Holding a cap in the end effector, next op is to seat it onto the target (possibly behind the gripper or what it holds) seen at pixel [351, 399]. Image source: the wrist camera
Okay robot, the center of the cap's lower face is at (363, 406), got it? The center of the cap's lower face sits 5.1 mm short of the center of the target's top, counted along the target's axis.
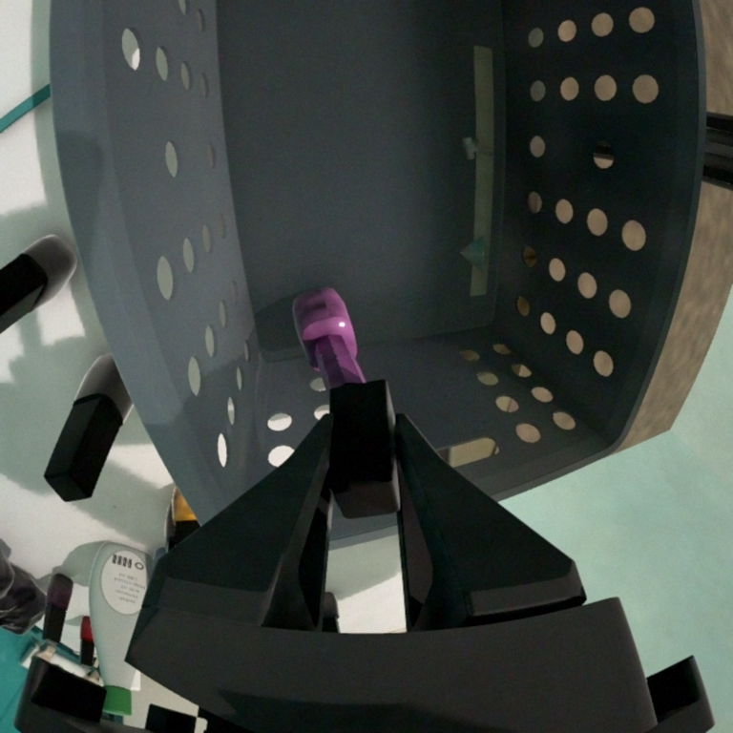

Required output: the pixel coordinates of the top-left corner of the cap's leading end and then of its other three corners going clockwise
(328, 388), (386, 378), (395, 421), (342, 430)

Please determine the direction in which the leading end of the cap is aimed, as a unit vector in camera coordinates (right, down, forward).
[-0.02, -0.56, 0.83]

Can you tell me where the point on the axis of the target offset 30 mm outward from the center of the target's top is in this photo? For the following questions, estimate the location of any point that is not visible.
(374, 459)

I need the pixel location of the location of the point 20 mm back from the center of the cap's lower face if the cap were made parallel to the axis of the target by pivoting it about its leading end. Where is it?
(379, 445)

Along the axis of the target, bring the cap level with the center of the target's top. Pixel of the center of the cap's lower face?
(359, 397)

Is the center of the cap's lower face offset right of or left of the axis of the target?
Right

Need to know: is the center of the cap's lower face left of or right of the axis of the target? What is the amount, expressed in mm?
3 mm right

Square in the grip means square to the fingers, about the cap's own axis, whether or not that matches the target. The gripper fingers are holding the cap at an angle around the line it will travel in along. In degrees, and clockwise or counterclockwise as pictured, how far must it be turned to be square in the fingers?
12 degrees, clockwise

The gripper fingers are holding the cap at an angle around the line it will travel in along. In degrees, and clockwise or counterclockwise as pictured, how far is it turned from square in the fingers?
12 degrees, counterclockwise
